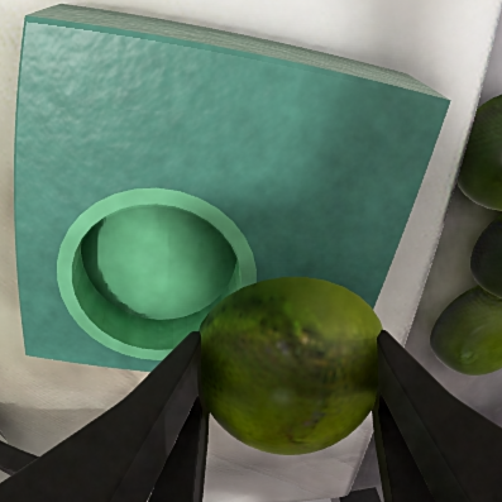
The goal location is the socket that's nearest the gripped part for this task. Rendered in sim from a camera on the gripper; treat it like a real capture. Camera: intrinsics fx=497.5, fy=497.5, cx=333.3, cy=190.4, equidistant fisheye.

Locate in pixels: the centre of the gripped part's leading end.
(289, 357)
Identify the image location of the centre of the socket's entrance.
(155, 284)
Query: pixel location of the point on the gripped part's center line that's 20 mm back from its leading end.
(294, 422)
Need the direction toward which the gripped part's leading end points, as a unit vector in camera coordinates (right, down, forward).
[-0.12, -0.40, 0.91]
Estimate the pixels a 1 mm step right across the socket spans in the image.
3.7
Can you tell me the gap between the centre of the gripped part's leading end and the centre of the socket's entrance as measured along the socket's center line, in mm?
24.7 mm
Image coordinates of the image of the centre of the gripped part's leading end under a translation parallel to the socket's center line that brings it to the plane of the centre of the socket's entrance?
(273, 294)
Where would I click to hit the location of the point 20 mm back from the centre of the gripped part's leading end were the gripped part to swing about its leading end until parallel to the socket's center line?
(307, 424)
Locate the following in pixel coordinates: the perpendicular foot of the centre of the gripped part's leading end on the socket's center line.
(151, 350)
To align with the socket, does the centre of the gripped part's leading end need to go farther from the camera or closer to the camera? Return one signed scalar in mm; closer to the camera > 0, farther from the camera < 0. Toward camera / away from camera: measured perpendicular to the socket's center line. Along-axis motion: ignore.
5.9
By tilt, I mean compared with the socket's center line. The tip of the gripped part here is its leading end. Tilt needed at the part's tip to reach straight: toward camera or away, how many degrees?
Toward, 2°
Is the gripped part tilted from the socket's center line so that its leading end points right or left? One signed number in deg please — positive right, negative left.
8
